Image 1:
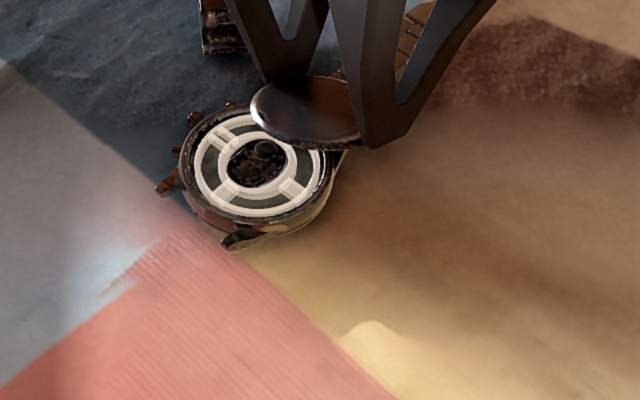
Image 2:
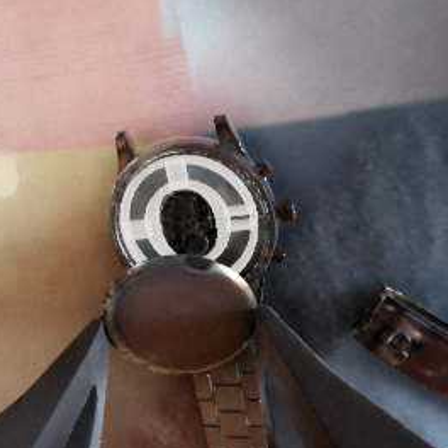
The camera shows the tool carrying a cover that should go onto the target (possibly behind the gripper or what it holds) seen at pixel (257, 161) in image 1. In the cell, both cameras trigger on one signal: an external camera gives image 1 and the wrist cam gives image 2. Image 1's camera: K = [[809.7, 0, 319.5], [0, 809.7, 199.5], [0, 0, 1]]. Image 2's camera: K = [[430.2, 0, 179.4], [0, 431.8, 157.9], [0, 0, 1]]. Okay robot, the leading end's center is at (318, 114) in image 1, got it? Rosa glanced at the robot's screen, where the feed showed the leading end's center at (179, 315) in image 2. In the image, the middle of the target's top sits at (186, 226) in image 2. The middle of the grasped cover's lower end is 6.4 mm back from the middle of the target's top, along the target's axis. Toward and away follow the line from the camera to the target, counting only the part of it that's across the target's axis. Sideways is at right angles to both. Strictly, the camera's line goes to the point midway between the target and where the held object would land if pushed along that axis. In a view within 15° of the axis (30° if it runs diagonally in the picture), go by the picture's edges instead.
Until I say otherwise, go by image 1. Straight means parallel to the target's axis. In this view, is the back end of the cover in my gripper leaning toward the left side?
No

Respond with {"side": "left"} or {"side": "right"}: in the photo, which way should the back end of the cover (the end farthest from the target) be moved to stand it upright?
{"side": "left"}

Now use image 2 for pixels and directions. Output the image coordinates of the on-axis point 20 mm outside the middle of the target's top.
(167, 262)

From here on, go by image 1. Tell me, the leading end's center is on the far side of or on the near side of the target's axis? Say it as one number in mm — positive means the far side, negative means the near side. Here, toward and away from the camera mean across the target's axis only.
13.2

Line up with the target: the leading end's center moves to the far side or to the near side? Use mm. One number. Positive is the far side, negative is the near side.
-13.2

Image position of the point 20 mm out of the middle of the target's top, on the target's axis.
(257, 115)

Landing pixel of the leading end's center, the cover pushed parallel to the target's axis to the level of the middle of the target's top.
(316, 128)

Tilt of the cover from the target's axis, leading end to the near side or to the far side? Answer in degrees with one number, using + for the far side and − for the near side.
-17.4

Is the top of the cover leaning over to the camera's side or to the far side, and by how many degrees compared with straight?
To the far side, 17.4 degrees.

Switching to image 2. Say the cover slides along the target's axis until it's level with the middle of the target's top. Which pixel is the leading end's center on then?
(184, 301)

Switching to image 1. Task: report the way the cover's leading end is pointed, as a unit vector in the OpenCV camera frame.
[-0.10, 0.78, 0.61]

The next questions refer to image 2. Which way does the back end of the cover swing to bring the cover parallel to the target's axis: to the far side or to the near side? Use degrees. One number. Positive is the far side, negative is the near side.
-7.4

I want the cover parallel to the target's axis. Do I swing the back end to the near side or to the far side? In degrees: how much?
7.4° to the near side
